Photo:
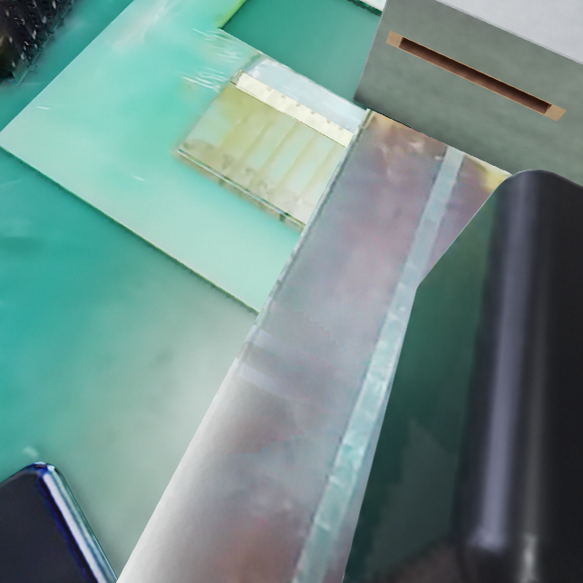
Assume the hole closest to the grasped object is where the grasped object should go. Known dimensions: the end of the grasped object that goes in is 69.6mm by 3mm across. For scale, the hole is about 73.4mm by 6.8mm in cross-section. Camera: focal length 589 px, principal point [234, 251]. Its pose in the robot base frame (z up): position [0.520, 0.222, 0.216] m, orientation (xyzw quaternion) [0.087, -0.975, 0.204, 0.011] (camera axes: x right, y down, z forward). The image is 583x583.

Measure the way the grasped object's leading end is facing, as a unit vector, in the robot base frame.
[-0.29, -0.93, -0.20]
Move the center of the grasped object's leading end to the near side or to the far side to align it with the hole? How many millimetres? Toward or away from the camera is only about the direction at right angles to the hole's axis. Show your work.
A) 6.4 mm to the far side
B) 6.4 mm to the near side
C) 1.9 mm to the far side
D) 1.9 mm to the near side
Leading end at [441, 144], hole at [472, 75]
Gap along the axis ≈ 48.9 mm
Pushed straight in, it lands at [483, 67]
Its miss has a component of 11.1 px to the near side
Scale that way ≈ 1.74 px/mm
Offset = 11.1 / 1.74 = 6.4 mm
Answer: A
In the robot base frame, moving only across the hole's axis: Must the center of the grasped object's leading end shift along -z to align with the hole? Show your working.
Move right ≈ -2.5 mm, along [-0.93, 0.36, 0.06]
Move to the far side ≈ 6.4 mm, along [-0.06, 0.02, -1.00]
z: -2.5 × 0.06 + 6.4 × -1.0 = -6.6 mm
Answer: Yes
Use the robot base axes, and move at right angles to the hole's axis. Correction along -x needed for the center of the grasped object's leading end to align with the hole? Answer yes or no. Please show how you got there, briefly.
Move right ≈ -2.5 mm, along [-0.93, 0.36, 0.06]
Move to the far side ≈ 6.4 mm, along [-0.06, 0.02, -1.00]
x: -2.5 × -0.93 + 6.4 × -0.06 = 1.9 mm
Answer: No
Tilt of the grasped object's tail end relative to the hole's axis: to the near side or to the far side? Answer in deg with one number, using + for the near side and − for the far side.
+11
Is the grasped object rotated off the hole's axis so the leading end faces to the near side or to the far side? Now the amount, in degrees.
11 degrees to the far side
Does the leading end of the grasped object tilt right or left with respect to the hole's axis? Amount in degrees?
4 degrees left
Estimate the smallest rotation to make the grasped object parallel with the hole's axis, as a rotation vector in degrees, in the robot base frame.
[-11, 4, -4]
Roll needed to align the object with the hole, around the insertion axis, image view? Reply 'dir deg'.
ccw 3
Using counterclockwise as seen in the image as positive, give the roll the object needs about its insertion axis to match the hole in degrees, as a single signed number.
3
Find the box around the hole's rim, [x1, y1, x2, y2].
[398, 36, 552, 114]
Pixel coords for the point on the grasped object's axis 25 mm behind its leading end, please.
[427, 182]
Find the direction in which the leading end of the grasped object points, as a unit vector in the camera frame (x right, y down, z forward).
[0.43, -0.71, 0.55]
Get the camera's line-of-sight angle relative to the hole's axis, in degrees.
44
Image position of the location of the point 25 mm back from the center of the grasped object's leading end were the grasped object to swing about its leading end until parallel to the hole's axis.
[418, 188]
